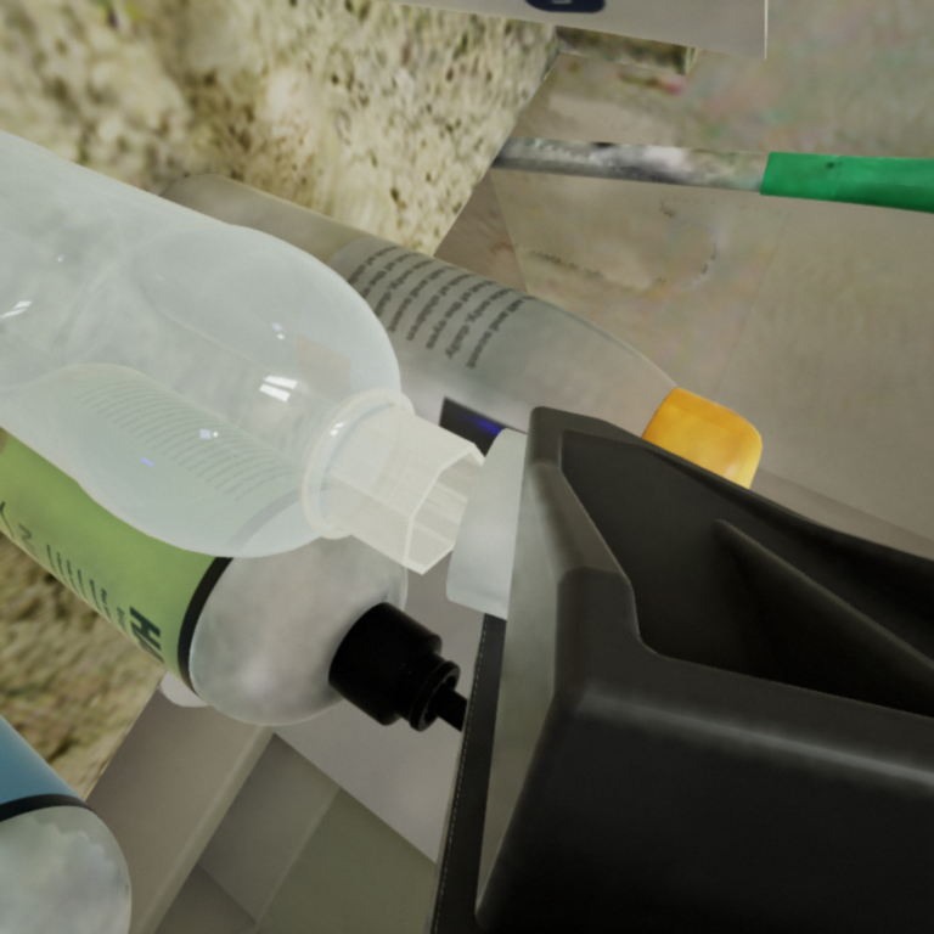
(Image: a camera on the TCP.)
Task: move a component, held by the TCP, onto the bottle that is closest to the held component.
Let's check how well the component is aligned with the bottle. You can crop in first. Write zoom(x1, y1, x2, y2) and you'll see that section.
zoom(310, 340, 630, 660)
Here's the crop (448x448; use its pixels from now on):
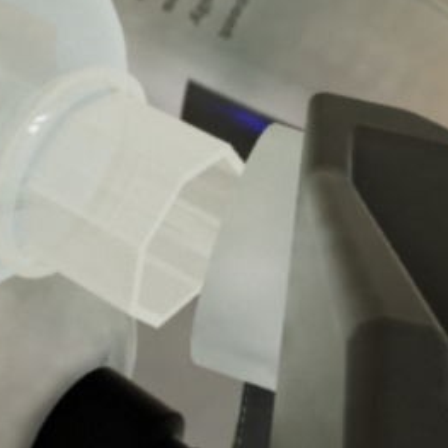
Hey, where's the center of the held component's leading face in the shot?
[236, 242]
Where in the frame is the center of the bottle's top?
[192, 238]
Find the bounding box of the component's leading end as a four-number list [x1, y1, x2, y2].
[189, 122, 277, 363]
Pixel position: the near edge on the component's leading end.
[219, 226]
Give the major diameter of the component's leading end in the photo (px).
254 px
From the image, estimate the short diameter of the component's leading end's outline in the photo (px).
37 px
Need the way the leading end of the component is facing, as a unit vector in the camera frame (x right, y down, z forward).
[-0.93, -0.30, 0.19]
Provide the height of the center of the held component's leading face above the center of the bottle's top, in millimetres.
4.3 mm
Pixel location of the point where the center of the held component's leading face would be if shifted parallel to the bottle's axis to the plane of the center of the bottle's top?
[206, 226]
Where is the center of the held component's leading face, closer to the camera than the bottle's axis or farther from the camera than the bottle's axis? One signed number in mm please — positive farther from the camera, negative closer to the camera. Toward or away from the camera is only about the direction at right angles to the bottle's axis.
1.9
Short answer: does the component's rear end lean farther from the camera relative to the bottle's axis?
Yes
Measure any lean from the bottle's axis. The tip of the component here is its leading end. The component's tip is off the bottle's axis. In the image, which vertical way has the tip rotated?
Down
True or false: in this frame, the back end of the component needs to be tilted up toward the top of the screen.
False
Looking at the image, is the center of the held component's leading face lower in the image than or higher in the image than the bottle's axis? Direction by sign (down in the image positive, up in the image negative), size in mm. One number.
-1.9
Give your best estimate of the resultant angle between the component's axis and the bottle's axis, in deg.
14.9°
